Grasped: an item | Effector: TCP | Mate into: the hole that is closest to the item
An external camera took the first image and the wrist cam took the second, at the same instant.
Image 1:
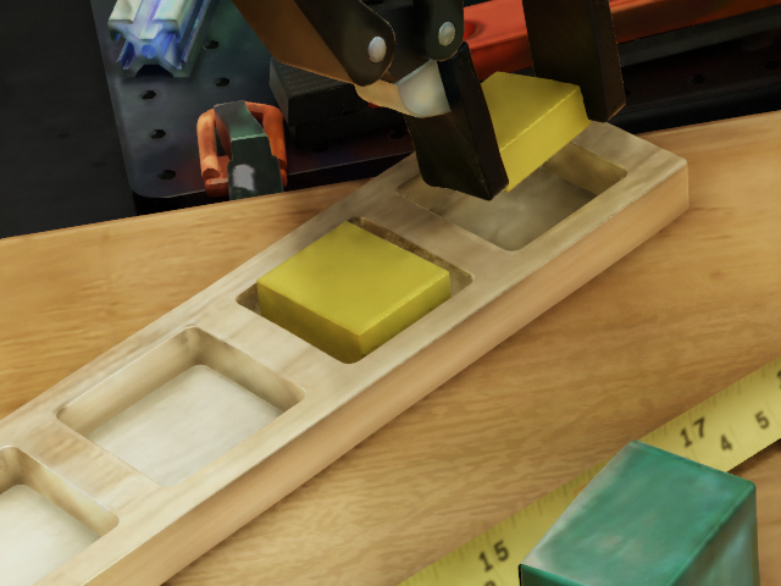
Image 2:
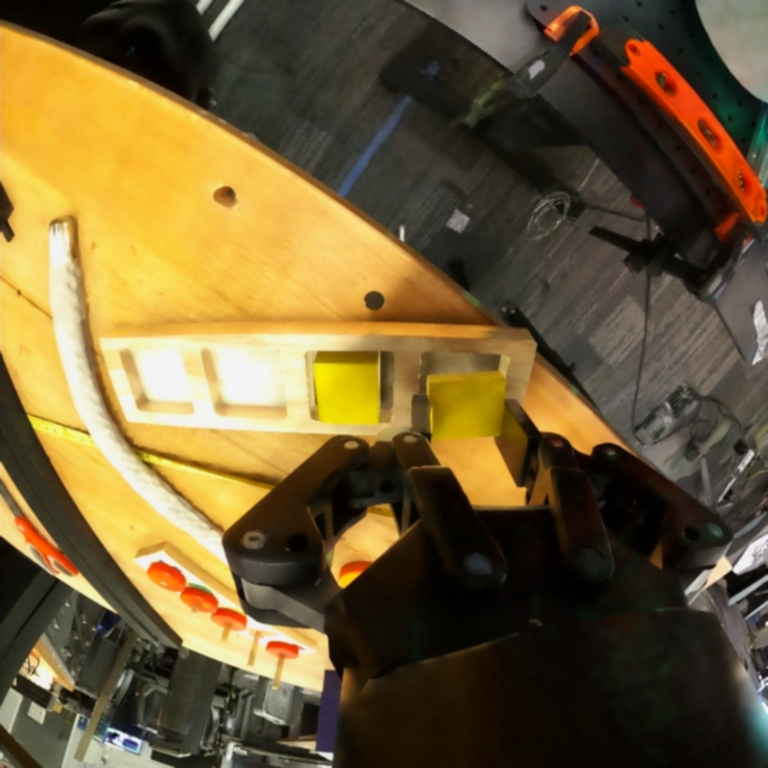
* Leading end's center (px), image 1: (507, 150)
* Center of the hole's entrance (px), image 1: (512, 182)
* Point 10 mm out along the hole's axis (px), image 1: (508, 145)
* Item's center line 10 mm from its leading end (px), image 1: (497, 112)
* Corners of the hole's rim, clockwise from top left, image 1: (391, 192), (510, 115), (633, 172), (513, 253)
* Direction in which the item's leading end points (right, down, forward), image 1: [0.25, 0.84, 0.48]
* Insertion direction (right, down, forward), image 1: [0.10, 0.80, 0.60]
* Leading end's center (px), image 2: (463, 401)
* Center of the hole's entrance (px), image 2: (461, 390)
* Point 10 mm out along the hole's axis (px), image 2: (464, 402)
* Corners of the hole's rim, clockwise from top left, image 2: (421, 351), (510, 354), (495, 425), (415, 423)
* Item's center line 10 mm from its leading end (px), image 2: (467, 410)
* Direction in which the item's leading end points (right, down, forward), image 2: [0.04, -0.34, 0.94]
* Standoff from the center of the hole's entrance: 9 mm
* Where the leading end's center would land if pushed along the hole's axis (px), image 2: (460, 390)
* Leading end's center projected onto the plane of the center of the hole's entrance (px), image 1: (510, 182)
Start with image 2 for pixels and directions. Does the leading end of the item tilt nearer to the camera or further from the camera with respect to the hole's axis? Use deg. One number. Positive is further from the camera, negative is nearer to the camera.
11
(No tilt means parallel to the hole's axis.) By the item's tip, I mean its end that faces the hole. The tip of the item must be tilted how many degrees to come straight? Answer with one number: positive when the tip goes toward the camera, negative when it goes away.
+11°
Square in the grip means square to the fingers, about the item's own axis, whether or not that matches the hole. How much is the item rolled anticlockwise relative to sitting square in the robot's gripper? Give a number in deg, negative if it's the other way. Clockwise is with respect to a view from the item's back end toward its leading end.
7
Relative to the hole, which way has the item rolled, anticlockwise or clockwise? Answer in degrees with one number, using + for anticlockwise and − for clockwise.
6
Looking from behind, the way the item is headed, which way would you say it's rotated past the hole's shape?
Counterclockwise.
